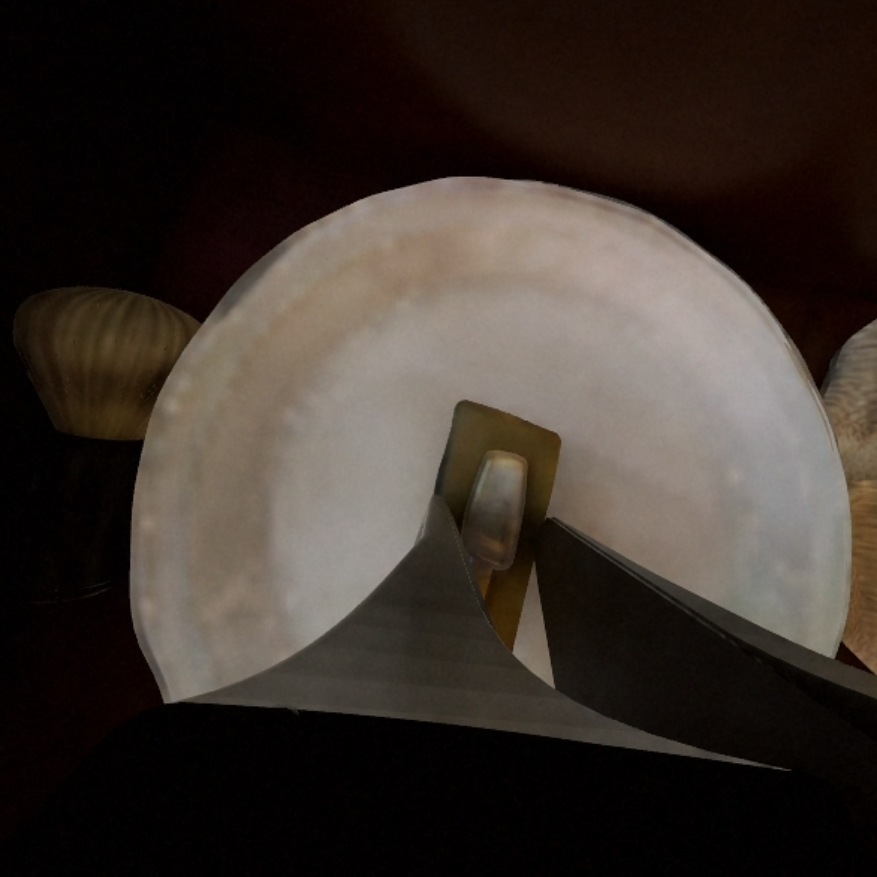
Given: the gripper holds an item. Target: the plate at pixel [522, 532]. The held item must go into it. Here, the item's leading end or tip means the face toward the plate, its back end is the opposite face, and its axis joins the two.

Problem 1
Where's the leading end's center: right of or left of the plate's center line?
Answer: Left

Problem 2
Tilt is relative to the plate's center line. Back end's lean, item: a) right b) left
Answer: a

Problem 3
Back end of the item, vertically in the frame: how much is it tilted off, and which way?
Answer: 10°, down

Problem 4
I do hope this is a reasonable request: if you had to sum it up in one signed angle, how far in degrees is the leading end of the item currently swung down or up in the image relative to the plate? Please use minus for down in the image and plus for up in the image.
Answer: +10°

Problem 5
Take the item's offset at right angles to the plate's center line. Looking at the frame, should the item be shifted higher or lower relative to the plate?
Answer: Lower

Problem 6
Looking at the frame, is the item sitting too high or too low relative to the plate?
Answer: Too high

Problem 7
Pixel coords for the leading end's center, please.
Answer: (482, 534)

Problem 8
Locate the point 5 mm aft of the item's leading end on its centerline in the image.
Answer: (486, 541)

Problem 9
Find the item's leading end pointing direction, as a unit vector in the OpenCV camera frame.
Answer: [-0.18, -0.06, 0.98]

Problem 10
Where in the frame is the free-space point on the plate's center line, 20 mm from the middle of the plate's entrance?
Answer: (535, 546)

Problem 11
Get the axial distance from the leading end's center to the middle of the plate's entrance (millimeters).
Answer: 26.0 mm

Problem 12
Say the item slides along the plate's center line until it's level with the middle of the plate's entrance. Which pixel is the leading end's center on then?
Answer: (474, 518)
